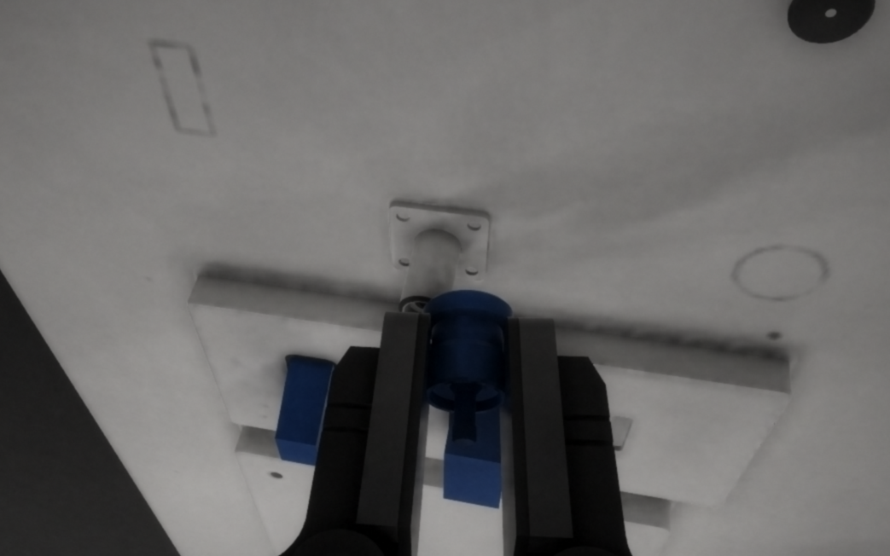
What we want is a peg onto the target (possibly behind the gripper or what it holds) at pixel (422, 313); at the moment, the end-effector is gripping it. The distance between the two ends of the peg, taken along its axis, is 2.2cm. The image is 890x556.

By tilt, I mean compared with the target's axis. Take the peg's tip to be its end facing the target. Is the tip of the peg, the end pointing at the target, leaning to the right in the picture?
No
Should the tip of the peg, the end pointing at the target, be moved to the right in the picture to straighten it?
Yes
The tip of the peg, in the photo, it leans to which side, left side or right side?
left
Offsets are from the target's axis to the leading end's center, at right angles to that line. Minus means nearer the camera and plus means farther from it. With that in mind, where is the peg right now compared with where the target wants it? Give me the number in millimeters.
-6.3 mm
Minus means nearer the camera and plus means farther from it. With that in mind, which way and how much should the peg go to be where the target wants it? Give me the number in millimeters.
+6.3 mm
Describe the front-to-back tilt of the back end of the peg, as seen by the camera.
Leaning away from the camera
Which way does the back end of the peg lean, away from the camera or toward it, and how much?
Away from the camera, 5.6 degrees.
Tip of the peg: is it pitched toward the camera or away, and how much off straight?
Toward, 5.6°
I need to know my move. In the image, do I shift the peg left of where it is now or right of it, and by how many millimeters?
Left of it, 7.1 mm
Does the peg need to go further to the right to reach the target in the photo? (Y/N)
N
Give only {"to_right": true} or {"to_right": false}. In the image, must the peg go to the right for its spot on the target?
{"to_right": false}
